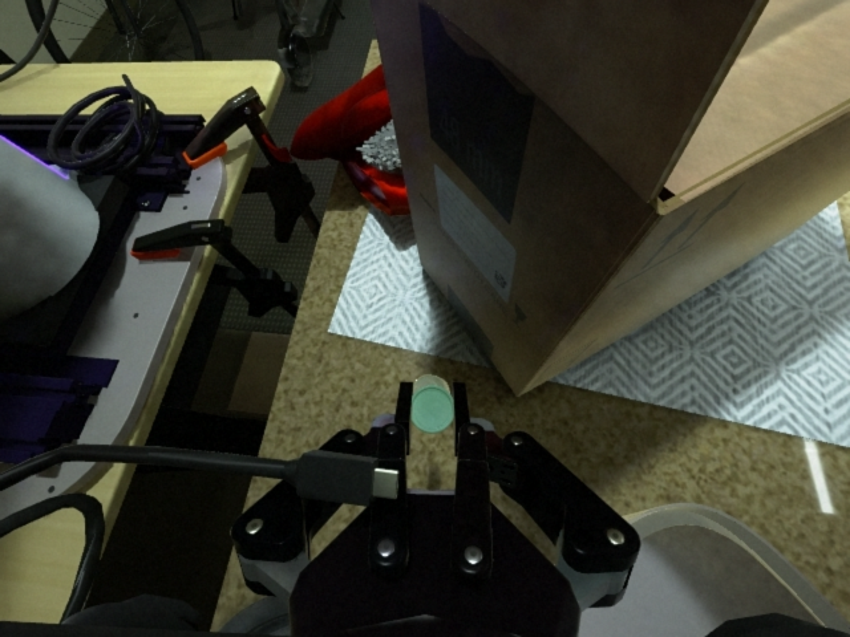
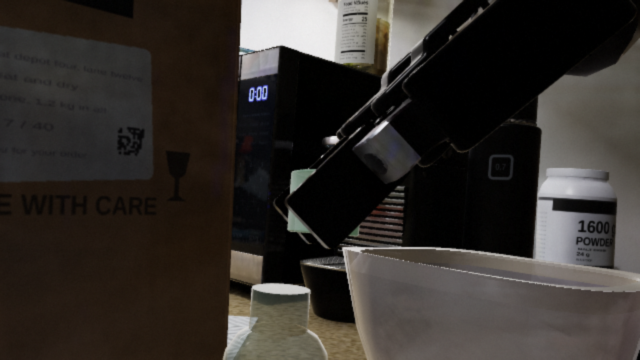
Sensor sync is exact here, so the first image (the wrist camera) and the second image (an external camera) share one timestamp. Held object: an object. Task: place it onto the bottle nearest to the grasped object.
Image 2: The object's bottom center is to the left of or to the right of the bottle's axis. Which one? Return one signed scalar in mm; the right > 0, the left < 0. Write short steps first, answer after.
Bottom at x=322, y=233, bottle at x=281, y=288
Gap along the axis ≈ 18.1 mm
Pushed straight on, it lands at x=319, y=286
Its miss has a component of 38.0 px to the right
Scale that way ≈ 3.01 px/mm
Offset = 38.0 / 3.01 = 12.6 mm
Answer: 12.6

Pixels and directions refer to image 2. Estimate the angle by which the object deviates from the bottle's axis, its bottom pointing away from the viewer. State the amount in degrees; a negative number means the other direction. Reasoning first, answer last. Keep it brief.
If it were straight, the object would be seen about 86° from end-on
It's seen about 91° from end-on
Its rear end leans 91 - 86 = 5° away from the viewer, so its bottom points toward the viewer
Answer: -5

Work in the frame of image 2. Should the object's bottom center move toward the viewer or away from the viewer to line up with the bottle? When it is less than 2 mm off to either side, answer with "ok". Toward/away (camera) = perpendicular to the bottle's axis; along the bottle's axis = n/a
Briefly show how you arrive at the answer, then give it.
Bottom at x=322, y=233, bottle at x=281, y=288
Gap along the axis ≈ 18.1 mm
Pushed straight on, it lands at x=319, y=286
Its miss has a component of 4.1 px away from the viewer
Scale that way ≈ 0.52 px/mm
Offset = 4.1 / 0.52 = 7.9 mm
Answer: toward
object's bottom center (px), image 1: x=431, y=411
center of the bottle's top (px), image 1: x=425, y=392
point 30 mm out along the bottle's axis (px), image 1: x=420, y=384
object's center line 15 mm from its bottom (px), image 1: x=431, y=409
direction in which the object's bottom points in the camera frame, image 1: [0.01, 0.35, 0.94]
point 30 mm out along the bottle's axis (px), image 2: x=287, y=196
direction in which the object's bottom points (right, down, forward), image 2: [-0.07, 0.99, -0.11]
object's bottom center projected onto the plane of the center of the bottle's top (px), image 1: x=433, y=415
